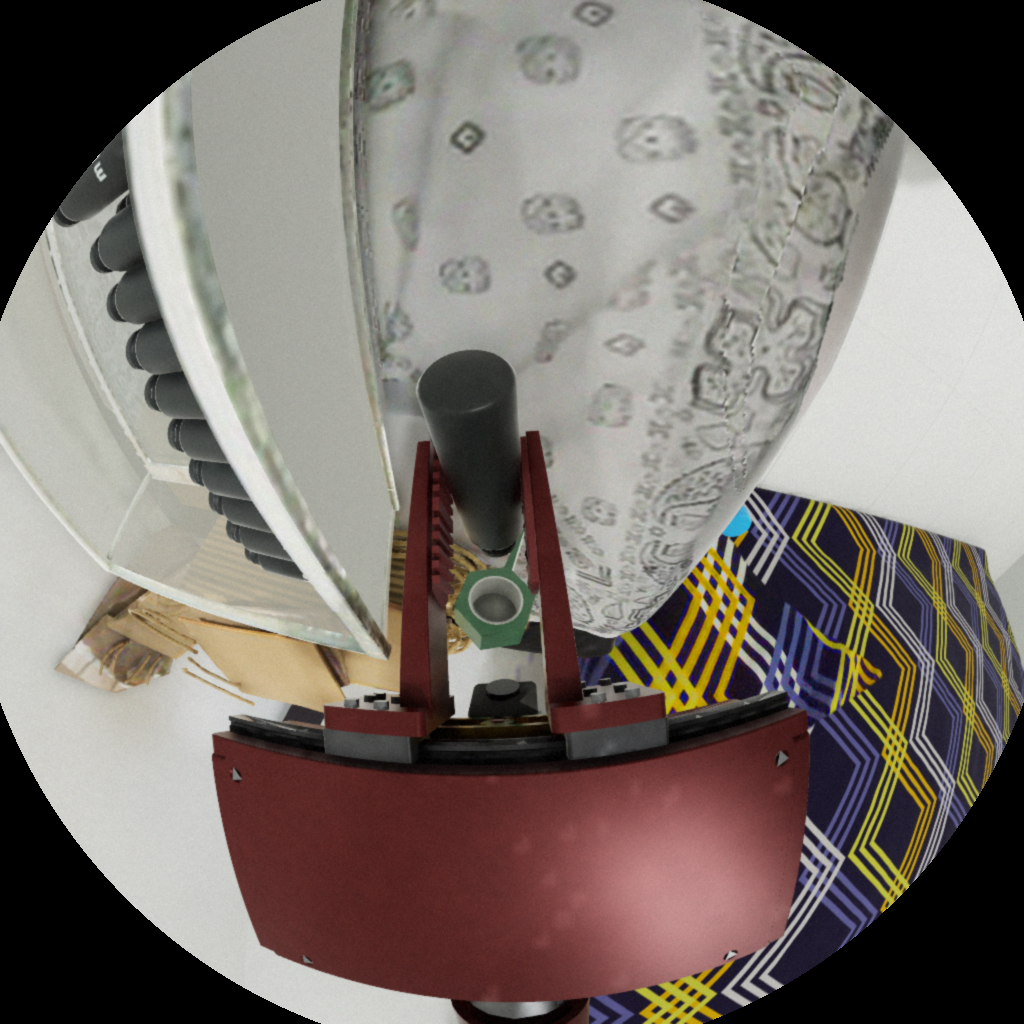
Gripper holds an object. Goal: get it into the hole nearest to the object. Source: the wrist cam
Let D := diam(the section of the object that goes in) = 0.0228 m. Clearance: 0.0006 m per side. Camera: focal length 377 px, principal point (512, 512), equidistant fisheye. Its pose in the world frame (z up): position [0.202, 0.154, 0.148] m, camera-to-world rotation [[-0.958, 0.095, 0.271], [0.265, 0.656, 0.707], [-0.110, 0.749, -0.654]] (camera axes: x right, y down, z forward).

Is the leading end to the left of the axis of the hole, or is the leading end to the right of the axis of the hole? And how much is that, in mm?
3.3 mm left
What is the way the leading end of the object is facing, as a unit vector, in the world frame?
[0.23, 0.95, -0.21]
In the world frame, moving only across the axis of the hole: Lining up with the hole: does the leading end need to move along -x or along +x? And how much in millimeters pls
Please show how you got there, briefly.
Move right ≈ 3.3 mm, along [-0.93, 0.37, -0.01]
Move to the far side ≈ -9.7 mm, along [0.01, 0.00, -1.00]
x: 3.3 × -0.93 + -9.7 × 0.01 = -3.2 mm
Answer: 3.2 mm -x
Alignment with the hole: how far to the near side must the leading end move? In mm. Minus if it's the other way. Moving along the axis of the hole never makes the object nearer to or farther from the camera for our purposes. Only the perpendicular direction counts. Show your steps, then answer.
Leading end at (497, 539), hole at (495, 599)
Gap along the axis ≈ 34.9 mm
Pushed straight in, it lands at (491, 581)
Its miss has a component of 17.4 px to the far side
Scale that way ≈ 1.8 px/mm
Offset = 17.4 / 1.8 = 9.7 mm
Answer: 9.7
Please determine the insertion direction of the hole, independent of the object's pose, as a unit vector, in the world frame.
[0.37, 0.93, 0.00]
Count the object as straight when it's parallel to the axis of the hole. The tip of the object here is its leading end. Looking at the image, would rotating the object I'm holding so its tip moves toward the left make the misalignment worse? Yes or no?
No
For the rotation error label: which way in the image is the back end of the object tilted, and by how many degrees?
Left, 8°
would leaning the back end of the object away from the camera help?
yes
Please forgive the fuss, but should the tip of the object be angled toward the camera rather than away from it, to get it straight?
Yes
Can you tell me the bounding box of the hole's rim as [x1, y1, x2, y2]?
[471, 578, 520, 622]
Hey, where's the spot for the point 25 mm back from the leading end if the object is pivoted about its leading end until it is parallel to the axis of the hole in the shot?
(502, 499)
